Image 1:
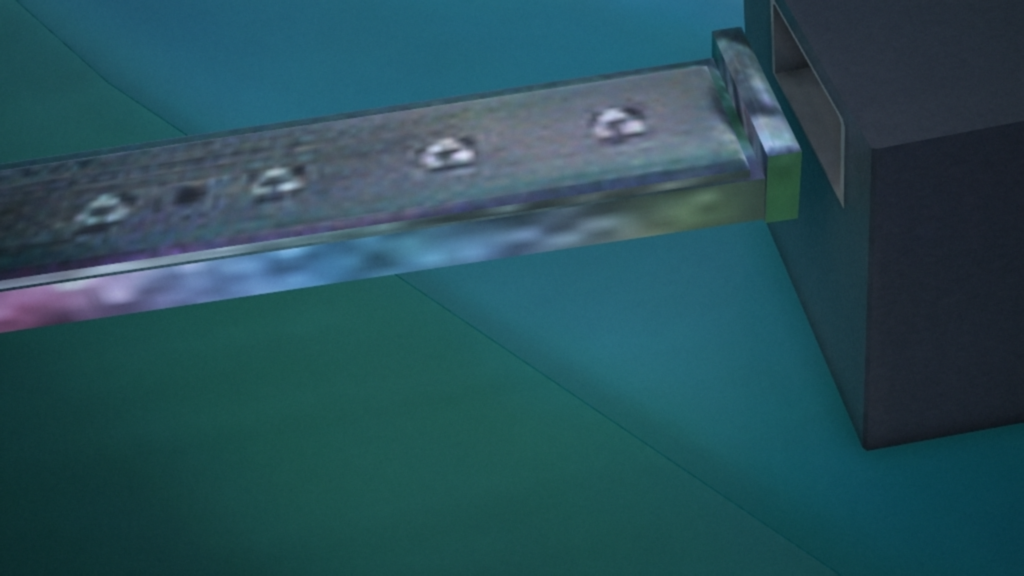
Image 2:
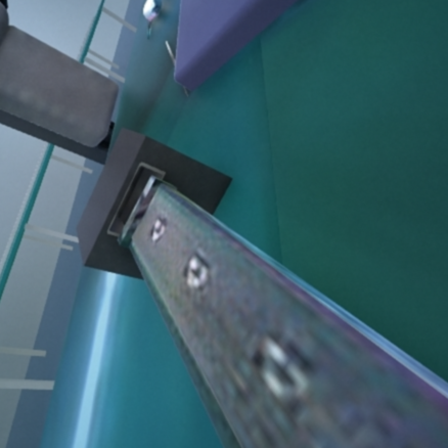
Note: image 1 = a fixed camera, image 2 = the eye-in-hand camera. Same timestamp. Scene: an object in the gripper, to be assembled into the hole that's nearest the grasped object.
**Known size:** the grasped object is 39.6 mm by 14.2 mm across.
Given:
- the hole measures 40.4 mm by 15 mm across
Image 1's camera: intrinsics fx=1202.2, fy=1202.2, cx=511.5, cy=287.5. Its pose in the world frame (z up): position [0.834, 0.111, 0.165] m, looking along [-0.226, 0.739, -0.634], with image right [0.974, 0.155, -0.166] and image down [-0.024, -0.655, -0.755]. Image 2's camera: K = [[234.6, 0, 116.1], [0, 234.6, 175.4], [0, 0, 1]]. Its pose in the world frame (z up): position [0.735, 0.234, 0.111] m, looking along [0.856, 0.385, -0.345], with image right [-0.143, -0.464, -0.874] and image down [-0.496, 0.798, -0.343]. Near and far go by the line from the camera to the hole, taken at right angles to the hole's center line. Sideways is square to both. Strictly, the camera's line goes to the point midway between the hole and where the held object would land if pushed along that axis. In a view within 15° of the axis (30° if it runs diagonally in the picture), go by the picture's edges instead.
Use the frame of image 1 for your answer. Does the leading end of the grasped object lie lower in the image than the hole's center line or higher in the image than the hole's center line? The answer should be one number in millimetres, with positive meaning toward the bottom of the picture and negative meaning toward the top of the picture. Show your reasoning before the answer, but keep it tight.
Leading end at [768, 116], hole at [804, 94]
Gap along the axis ≈ 5.9 mm
Pushed straight in, it lands at [802, 109]
Its miss has a component of 14.0 px toward the bottom of the picture
Scale that way ≈ 5.87 px/mm
Offset = 14.0 / 5.87 = 2.4 mm
So: 2.4

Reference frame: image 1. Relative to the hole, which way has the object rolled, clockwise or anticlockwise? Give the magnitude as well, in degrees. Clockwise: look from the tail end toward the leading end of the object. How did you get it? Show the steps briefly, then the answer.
Across its leading end, its midline runs from [767, 149] to [769, 81]
Matched to the hole, that would run from [767, 150] to [769, 80]
So it's rolled about 2° clockwise
So: Clockwise, 2 degrees

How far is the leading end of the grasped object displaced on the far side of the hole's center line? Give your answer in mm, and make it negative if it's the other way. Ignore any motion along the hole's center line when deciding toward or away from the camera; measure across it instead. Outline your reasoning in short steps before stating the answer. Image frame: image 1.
Image 1: leading end at [768, 116], hole at [804, 94]
Image 2: leading end at [144, 212], hole at [135, 203]
Let g be the gap along the axis, d the offset away from image 1's camera, and s the offset downward in image 1
s ≈ 2.4 mm
In image 1 it looks 6.6 mm out along the axis: 0.97 g + 0.22 d = 6.6
In image 2 it looks 6.8 mm out along the axis: 0.51 g + 0.75 d + 0.43 s = 6.8
Solving: g = 6.0 mm, d = 3.6 mm
So: 3.6

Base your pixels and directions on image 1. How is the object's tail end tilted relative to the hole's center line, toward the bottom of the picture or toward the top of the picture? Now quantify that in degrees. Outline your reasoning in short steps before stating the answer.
Leading end at [768, 116]
50 mm back along its center line: [482, 158]
If it were straight, that would be at [484, 170]
The difference has a component of 12.2 px toward the top of the picture
At about 5.78 px/mm, that's 12.2 / 5.78 = 2.1 mm
Its tail end leans asin(2.1 / 50) = 2° that way, so its leading end points toward the bottom of the picture
So: Up, 2 degrees

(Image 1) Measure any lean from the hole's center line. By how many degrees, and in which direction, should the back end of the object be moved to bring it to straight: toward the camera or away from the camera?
2°, away from the camera

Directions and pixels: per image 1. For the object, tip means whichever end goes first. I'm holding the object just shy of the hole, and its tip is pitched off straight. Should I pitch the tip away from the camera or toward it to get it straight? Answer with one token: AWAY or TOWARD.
TOWARD
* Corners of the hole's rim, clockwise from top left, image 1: [772, 1], [841, 120], [840, 198], [775, 74]
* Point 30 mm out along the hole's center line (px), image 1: [630, 128]
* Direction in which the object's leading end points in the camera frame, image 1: [0.99, -0.15, 0.00]
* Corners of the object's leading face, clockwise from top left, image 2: [150, 174], [172, 185], [138, 247], [116, 239]
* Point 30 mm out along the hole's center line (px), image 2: [158, 230]
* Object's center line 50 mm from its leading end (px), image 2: [192, 273]
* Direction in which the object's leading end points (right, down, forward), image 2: [-0.21, -0.26, 0.94]
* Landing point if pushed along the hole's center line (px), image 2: [140, 208]

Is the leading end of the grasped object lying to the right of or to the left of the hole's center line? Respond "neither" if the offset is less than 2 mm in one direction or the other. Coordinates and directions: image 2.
neither
